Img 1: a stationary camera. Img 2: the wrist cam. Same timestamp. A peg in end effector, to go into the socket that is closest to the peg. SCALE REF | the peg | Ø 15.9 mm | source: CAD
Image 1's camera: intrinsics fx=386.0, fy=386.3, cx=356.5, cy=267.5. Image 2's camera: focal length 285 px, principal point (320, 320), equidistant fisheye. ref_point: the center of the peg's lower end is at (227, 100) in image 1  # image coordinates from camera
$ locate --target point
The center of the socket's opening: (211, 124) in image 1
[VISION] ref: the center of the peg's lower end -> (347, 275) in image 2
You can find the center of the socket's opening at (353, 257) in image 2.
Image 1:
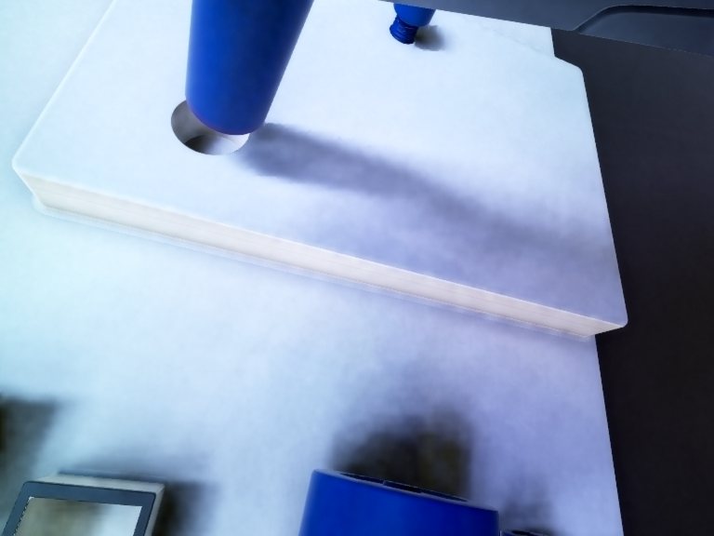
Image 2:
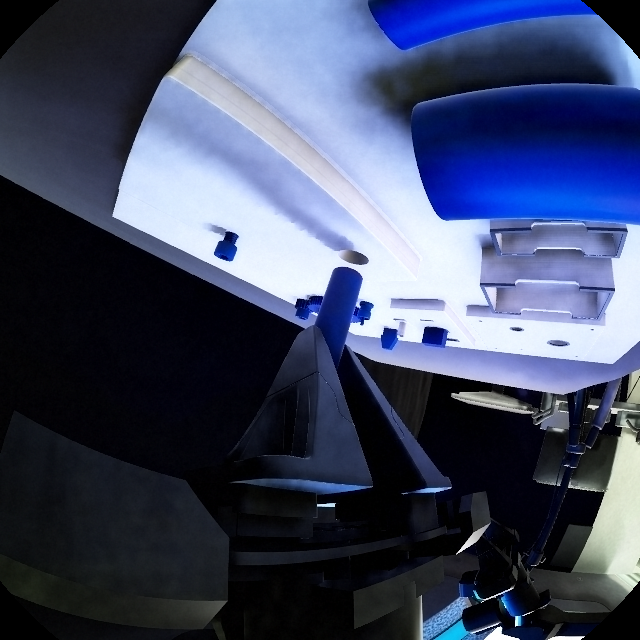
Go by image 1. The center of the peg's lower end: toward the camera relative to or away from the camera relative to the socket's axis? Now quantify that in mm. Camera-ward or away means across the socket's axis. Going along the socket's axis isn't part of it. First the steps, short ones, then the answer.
Image 1: leading end at (227, 100), socket at (211, 124)
Image 2: leading end at (347, 275), socket at (353, 257)
Let g be the gap along the axis, d the offset away from image 1's camera, and s the offset to the right in image 1
s ≈ 3.3 mm
In image 1 it looks 4.8 mm out along the axis: 0.66 g + 0.75 d - 0.02 s = 4.8
In image 2 it looks 9.2 mm out along the axis: 0.91 g + 0.35 d - 0.22 s = 9.2
Solving: g = 12.7 mm, d = -4.7 mm
Answer: toward, 4.7 mm
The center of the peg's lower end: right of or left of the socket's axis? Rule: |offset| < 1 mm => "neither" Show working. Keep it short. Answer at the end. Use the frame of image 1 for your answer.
Leading end at (227, 100), socket at (211, 124)
Gap along the axis ≈ 12.6 mm
Pushed straight in, it lands at (226, 141)
Its miss has a component of 15.4 px right
Scale that way ≈ 4.63 px/mm
Offset = 15.4 / 4.63 = 3.3 mm
Answer: right
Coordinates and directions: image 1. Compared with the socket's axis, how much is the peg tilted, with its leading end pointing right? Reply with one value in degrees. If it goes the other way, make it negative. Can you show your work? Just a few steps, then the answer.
Leading end at (227, 100)
20 mm back along its center line: (246, 22)
If it were straight, that would be at (229, 4)
The difference has a component of 17.2 px right
At about 6.82 px/mm, that's 17.2 / 6.82 = 2.5 mm
Its rear end leans asin(2.5 / 20) = 7° that way, so its leading end points left
Answer: -7
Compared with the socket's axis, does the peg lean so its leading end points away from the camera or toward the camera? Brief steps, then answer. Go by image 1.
Leading end at (227, 100)
20 mm back along its center line: (246, 22)
If it were straight, that would be at (229, 4)
The difference has a component of 12.8 px toward the camera
At about 4.48 px/mm, that's 12.8 / 4.48 = 2.9 mm
Its rear end leans asin(2.9 / 20) = 8° that way, so its leading end points away from the camera
Answer: away
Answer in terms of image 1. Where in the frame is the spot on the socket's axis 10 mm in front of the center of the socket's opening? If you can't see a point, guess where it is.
(210, 90)
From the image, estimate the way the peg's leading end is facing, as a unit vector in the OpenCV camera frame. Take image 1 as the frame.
[-0.44, 0.23, 0.87]
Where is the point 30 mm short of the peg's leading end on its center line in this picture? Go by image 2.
(330, 329)
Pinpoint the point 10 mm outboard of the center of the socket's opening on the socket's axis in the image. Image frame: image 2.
(348, 274)
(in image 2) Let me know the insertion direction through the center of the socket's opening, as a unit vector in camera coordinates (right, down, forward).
[0.27, -0.95, 0.18]
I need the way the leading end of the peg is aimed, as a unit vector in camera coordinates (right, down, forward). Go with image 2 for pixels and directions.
[0.29, -0.89, 0.36]
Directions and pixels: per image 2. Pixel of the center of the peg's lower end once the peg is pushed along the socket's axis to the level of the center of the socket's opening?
(353, 253)
